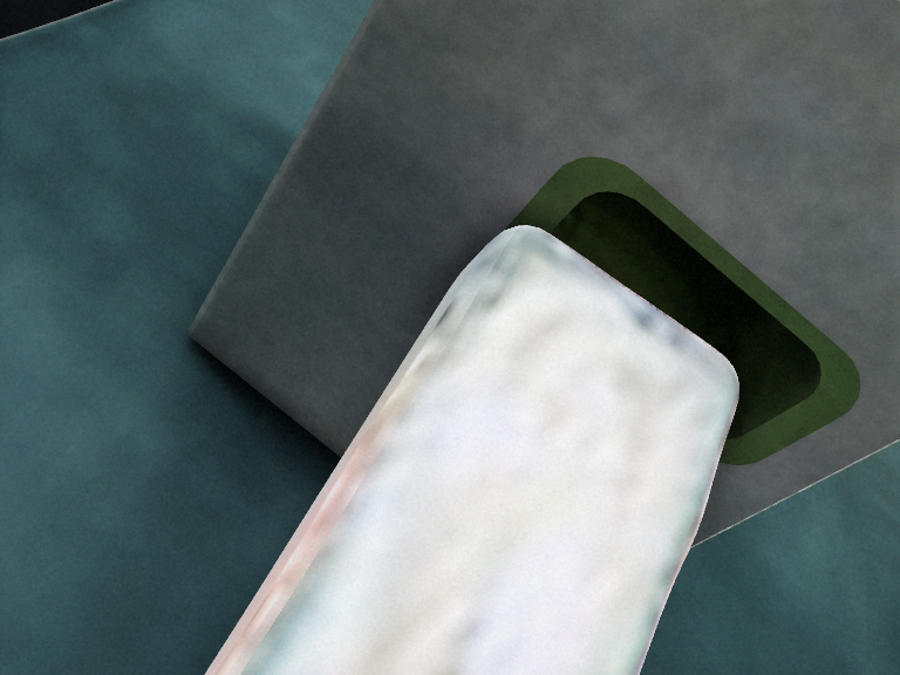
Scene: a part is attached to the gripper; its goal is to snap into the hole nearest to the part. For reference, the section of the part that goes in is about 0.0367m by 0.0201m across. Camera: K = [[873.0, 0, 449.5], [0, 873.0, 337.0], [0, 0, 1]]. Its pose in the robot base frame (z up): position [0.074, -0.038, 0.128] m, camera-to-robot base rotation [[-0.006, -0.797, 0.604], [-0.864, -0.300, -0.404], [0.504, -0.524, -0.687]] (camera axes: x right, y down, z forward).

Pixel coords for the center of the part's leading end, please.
(608, 310)
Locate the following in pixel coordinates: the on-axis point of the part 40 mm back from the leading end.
(462, 604)
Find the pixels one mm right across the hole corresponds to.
8.0
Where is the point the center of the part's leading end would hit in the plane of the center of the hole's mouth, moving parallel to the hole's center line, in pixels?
(617, 290)
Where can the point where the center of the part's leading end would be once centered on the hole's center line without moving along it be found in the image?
(658, 344)
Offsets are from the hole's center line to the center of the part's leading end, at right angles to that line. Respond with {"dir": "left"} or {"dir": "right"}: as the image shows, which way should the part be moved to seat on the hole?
{"dir": "right"}
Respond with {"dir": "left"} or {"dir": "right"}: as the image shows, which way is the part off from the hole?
{"dir": "left"}
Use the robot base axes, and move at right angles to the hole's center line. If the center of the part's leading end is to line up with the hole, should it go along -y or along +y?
-y
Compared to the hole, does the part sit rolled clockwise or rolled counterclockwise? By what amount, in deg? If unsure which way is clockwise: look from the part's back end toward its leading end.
Counterclockwise, 1.2 degrees
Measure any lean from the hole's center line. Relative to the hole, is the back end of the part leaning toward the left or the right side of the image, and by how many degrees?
Toward the left side, 1.7 degrees
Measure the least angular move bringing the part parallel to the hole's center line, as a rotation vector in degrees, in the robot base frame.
[9, 17, -6]
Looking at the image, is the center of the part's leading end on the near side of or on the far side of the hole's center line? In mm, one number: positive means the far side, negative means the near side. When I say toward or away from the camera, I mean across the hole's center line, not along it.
-1.9
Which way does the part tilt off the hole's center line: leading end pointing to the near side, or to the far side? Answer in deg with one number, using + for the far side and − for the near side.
-20.5
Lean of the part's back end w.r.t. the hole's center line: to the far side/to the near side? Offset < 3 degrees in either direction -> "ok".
Far side
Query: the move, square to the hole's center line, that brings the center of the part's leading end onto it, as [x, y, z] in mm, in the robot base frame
[-3.4, -6.6, 0.9]
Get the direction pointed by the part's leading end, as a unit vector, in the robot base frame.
[0.88, -0.34, 0.34]
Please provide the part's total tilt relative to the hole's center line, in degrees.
20.6 degrees
